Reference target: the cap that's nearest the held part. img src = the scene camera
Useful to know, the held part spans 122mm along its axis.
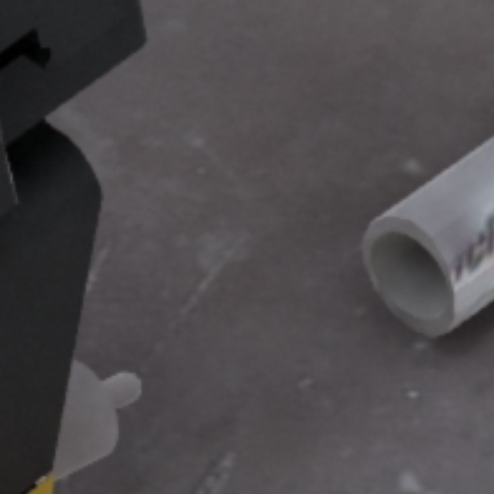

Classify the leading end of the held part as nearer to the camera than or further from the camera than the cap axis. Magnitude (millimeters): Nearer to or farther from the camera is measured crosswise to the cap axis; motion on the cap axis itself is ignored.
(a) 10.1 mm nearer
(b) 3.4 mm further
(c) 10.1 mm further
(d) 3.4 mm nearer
d
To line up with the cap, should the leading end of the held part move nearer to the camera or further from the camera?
Further
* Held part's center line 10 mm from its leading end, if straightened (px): (65, 431)
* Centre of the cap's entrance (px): (409, 275)
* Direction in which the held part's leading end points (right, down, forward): [0.68, -0.36, 0.64]
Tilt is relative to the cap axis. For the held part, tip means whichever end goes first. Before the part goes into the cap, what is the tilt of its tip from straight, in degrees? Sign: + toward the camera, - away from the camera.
-10°
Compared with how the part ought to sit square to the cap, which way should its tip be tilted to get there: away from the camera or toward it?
Toward it
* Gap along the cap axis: 35.3 mm
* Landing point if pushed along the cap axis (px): (382, 211)
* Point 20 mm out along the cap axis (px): (273, 370)
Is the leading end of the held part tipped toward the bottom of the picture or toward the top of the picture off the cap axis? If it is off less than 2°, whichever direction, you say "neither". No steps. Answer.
Down
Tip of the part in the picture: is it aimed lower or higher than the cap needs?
lower
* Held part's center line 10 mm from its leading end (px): (65, 416)
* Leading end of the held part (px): (137, 381)
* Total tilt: 13°
